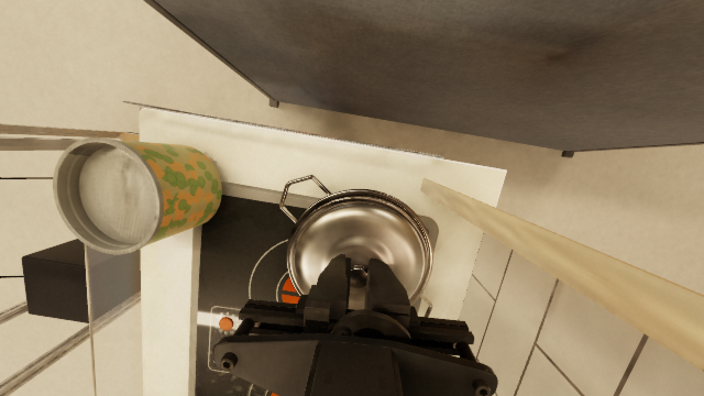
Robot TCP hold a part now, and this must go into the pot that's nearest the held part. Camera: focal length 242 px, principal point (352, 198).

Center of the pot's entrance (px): (359, 261)
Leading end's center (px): (358, 262)
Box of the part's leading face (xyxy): [289, 196, 428, 320]
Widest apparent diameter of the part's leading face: 138 px
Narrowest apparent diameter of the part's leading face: 123 px
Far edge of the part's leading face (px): (359, 320)
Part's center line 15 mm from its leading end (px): (357, 275)
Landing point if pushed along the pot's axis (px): (358, 259)
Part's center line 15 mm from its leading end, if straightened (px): (358, 274)
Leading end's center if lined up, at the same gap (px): (359, 265)
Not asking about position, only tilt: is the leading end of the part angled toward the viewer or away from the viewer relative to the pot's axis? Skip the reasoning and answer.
Toward
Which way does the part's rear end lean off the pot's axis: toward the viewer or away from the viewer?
Away
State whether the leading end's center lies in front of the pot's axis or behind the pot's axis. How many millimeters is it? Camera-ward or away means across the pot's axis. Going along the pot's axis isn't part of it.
In front, 1.6 mm
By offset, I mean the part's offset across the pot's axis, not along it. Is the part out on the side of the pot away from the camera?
No
